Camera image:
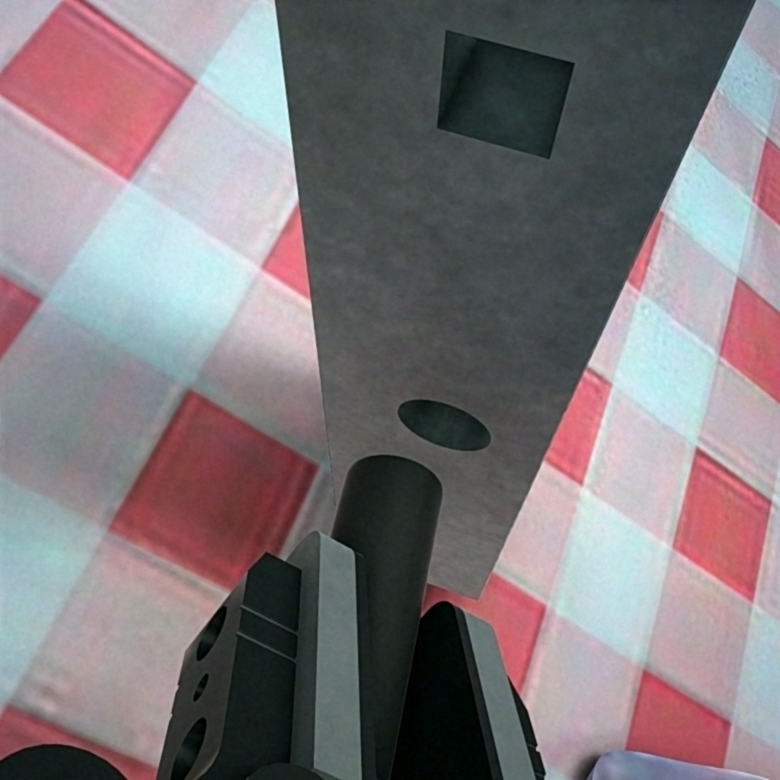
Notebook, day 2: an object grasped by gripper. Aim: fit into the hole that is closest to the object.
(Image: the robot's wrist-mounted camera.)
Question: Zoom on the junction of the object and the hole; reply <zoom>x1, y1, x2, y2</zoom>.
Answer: <zoom>240, 340, 570, 670</zoom>
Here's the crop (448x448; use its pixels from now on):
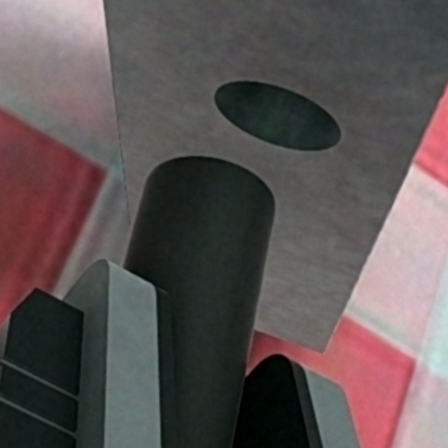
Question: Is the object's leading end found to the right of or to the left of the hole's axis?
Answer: Left
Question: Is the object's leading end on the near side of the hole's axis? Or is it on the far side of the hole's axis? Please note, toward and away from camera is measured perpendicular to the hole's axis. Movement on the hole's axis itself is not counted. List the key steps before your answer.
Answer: Leading end at (209, 198), hole at (276, 117)
Gap along the axis ≈ 14.1 mm
Pushed straight in, it lands at (250, 92)
Its miss has a component of 14.4 px to the near side
Scale that way ≈ 3.65 px/mm
Offset = 14.4 / 3.65 = 3.9 mm
Answer: Near side
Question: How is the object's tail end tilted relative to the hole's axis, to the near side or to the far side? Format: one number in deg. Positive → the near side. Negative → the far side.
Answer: 16
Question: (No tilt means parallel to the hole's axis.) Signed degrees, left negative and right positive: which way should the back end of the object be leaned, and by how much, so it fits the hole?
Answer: -7°
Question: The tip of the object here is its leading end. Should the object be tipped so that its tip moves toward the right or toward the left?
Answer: Its tip should move toward the right.
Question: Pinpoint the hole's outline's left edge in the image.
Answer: (214, 94)
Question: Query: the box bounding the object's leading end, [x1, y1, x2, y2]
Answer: [144, 155, 276, 238]
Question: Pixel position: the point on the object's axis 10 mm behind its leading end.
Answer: (193, 273)
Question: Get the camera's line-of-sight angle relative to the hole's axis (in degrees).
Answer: 65°
